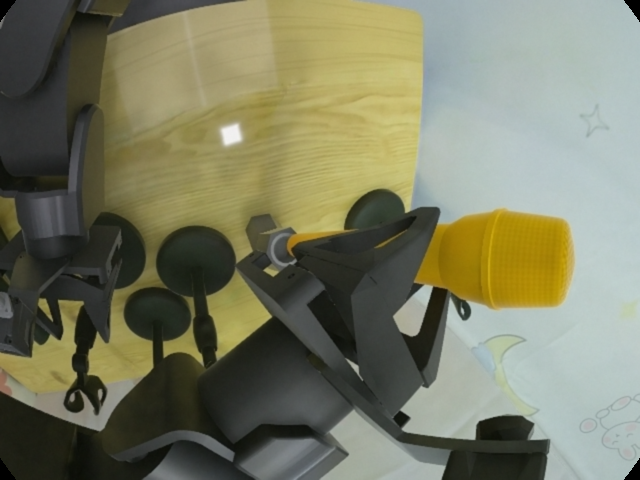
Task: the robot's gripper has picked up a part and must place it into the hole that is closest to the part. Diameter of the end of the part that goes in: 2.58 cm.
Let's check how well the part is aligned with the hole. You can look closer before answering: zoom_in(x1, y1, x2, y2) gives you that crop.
zoom_in(250, 190, 350, 290)
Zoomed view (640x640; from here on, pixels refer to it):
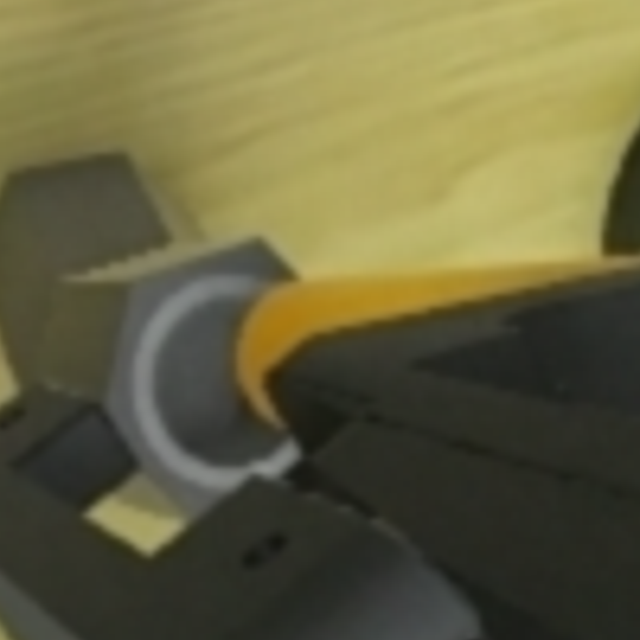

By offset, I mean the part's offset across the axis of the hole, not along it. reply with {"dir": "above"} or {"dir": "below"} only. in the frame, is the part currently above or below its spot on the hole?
{"dir": "above"}

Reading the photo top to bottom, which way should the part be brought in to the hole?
Toward the bottom

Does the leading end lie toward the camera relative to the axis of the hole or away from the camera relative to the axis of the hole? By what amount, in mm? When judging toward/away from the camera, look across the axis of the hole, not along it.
away, 6 mm

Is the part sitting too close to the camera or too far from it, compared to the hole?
Too far

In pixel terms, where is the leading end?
(300, 355)

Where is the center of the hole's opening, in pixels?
(232, 382)

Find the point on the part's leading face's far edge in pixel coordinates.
(363, 360)

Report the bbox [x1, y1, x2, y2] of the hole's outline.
[152, 294, 310, 469]

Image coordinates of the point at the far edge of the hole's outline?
(310, 388)

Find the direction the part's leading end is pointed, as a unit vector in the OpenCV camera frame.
[-0.53, -0.02, 0.85]

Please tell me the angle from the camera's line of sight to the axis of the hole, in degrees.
25 deg

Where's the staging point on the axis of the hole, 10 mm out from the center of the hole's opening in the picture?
(258, 384)

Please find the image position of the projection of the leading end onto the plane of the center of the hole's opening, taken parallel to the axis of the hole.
(270, 353)
